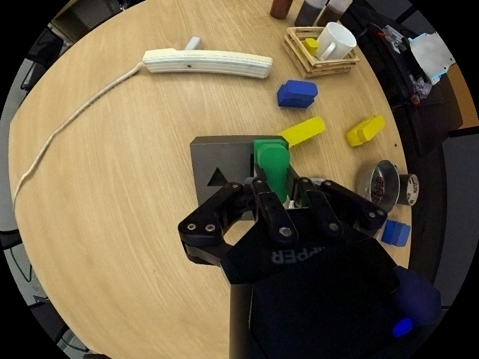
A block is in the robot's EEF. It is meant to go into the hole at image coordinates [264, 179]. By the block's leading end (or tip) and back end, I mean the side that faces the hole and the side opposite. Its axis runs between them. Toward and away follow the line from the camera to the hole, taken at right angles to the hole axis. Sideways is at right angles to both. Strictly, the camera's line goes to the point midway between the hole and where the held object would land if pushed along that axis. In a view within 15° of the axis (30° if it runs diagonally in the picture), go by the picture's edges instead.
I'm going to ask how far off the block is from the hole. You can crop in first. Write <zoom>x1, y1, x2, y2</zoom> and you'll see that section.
<zoom>220, 80, 370, 230</zoom>
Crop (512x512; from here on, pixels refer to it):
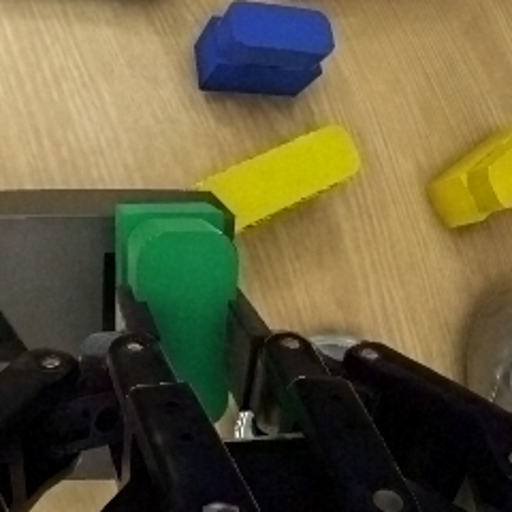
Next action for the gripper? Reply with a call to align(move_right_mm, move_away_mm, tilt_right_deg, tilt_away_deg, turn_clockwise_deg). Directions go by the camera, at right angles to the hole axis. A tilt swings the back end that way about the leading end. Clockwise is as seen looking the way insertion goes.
align(-8.8, 18.0, -2, 5, 2)
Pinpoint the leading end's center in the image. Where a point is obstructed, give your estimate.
(162, 295)
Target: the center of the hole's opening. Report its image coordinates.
(150, 339)
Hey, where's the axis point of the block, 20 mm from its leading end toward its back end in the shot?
(173, 315)
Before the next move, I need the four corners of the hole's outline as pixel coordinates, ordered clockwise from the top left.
(103, 252), (206, 252), (189, 414), (99, 416)
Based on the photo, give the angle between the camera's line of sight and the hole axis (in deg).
29°
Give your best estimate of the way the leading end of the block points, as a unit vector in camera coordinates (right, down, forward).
[-0.01, -0.38, 0.93]
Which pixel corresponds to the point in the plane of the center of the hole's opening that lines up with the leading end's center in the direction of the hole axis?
(159, 288)
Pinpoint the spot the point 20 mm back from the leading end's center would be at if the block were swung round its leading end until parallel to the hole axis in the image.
(172, 321)
